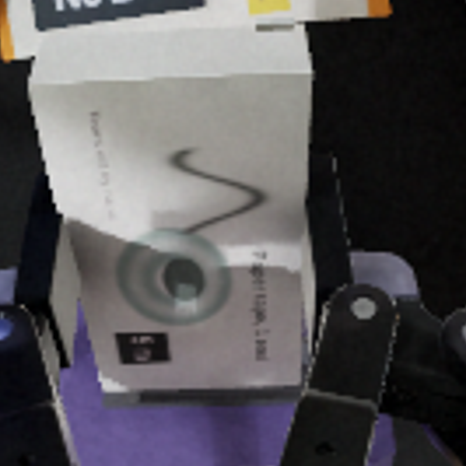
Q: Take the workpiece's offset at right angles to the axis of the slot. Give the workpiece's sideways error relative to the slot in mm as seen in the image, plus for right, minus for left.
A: -4.9 mm
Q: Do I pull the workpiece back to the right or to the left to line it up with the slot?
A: right
